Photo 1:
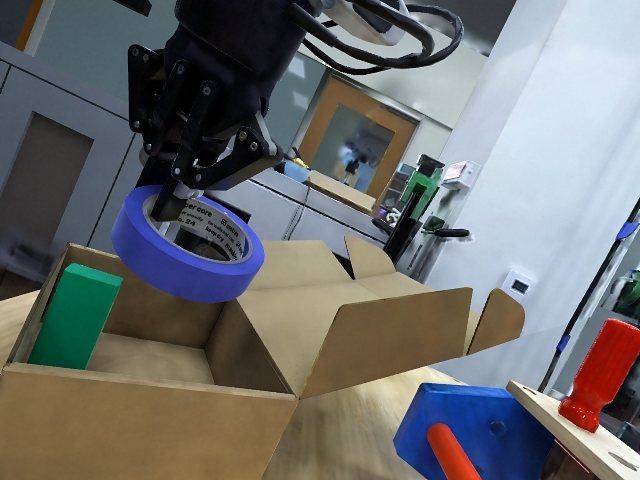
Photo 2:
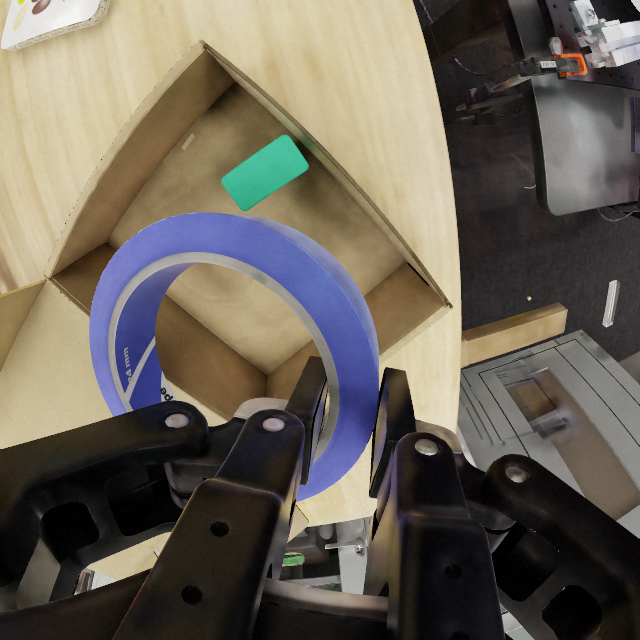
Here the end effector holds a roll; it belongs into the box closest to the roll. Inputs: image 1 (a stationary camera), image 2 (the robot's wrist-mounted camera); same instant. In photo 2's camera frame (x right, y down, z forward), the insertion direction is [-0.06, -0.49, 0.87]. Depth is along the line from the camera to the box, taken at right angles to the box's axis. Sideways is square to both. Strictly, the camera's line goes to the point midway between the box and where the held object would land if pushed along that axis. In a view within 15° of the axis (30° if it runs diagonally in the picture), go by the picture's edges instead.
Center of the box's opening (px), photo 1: (166, 311)
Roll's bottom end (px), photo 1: (187, 253)
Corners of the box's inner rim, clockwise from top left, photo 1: (66, 246), (231, 290), (295, 394), (8, 361)
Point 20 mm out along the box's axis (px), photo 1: (177, 285)
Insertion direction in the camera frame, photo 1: [-0.42, 0.91, 0.08]
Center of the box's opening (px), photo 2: (228, 285)
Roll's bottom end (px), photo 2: (237, 357)
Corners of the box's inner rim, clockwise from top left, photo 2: (206, 45), (448, 301), (259, 440), (48, 279)
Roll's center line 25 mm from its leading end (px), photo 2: (206, 388)
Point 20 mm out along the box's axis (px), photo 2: (218, 304)
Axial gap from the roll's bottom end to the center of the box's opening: 41 mm
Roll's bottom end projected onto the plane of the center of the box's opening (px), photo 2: (250, 307)
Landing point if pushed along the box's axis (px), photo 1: (166, 302)

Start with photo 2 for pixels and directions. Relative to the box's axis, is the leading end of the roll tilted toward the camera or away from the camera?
Away

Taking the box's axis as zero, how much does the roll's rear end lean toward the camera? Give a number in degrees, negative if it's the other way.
7.1

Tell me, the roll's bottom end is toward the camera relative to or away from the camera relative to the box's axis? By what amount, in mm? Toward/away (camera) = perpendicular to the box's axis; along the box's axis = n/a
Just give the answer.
Away, 7 mm

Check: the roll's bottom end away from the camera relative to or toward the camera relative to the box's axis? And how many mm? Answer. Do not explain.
Away, 7 mm

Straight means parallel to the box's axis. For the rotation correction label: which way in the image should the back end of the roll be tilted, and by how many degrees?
Right, 17.0°

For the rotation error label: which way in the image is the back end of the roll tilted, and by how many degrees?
Left, 17.0°

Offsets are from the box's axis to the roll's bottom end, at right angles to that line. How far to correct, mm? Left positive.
14 mm

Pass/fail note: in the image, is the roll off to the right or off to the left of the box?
Off to the right

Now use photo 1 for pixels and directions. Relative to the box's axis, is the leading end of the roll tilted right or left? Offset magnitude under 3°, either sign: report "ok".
Left

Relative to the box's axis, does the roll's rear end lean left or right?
Right

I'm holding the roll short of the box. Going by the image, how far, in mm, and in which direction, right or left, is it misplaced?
3 mm, left
